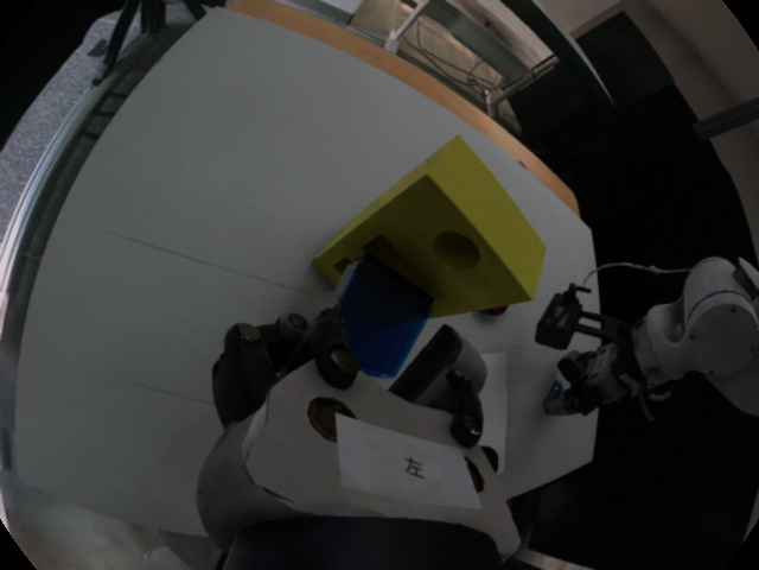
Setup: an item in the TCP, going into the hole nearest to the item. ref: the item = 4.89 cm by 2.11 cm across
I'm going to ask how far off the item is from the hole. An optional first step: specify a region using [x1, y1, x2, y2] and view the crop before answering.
[300, 200, 500, 400]
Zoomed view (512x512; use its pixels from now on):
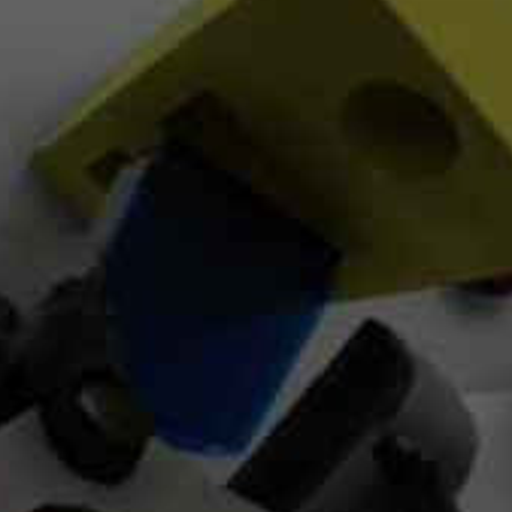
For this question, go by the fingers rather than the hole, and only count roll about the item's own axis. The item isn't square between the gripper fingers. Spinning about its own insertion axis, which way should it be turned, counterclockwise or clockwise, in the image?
counterclockwise
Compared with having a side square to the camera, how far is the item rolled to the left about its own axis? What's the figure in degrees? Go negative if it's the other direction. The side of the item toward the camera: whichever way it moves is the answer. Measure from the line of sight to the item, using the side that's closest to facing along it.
-21
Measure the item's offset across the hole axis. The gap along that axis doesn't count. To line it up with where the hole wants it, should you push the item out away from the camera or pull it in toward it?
Push out
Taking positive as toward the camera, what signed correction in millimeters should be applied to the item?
-3 mm
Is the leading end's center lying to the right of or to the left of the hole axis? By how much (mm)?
left, 2 mm
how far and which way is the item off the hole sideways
2 mm left
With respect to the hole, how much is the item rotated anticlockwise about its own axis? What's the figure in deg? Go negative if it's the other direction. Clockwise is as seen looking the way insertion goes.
2
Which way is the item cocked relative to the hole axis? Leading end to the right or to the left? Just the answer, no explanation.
left
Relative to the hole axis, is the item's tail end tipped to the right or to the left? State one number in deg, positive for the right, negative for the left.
5
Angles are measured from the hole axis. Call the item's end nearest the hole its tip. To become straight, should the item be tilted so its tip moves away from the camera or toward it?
It should be tilted so its tip moves away from the camera.
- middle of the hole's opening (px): (262, 186)
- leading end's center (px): (244, 196)
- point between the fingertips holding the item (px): (179, 331)
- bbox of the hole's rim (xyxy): [153, 88, 372, 266]
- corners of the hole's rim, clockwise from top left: (153, 122), (208, 88), (372, 251), (306, 266)
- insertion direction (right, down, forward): [0.49, -0.74, 0.47]
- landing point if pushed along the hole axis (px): (258, 175)
